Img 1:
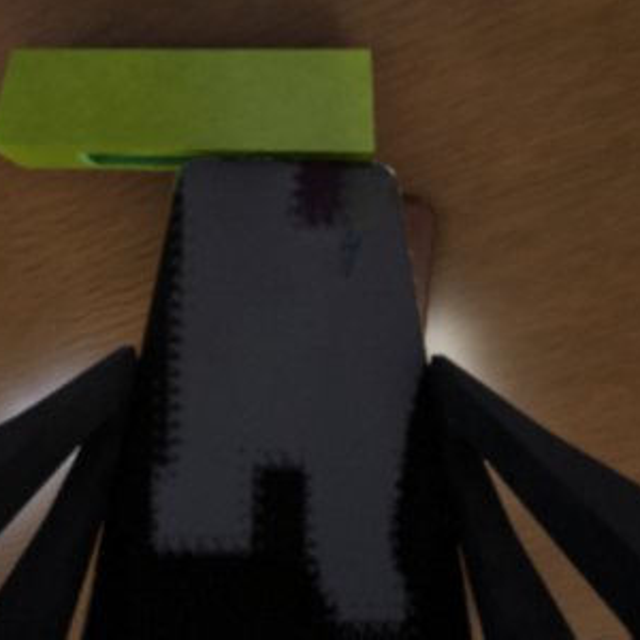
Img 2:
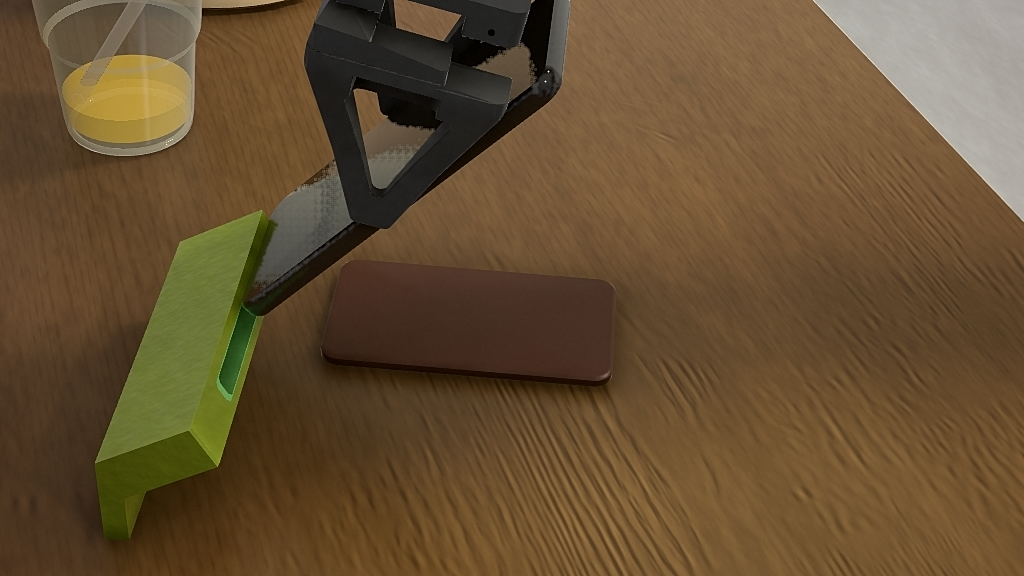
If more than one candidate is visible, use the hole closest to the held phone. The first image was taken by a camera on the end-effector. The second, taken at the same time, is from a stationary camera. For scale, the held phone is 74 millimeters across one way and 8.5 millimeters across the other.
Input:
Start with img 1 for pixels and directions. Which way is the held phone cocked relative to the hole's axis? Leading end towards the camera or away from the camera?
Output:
away

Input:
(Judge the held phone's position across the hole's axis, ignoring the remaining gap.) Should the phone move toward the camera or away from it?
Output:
away

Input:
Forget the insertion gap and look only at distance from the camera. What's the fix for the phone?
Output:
Move it away from the camera.

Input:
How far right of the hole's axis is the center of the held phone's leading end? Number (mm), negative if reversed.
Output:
34

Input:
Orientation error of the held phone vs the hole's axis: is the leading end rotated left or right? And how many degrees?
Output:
right, 1°

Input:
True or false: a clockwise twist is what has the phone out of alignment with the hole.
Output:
True
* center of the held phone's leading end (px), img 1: (286, 164)
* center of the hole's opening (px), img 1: (191, 161)
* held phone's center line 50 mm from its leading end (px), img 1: (283, 301)
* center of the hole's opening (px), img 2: (244, 324)
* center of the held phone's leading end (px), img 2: (262, 264)
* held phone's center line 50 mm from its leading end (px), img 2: (351, 195)
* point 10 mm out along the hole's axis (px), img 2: (267, 316)
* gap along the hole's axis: 2 mm
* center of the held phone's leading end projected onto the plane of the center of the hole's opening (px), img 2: (258, 265)
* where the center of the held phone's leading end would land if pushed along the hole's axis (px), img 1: (286, 160)

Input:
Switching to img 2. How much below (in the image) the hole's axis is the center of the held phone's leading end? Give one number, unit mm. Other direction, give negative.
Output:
-19

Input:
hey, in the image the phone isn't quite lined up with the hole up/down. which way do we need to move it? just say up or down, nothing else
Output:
down
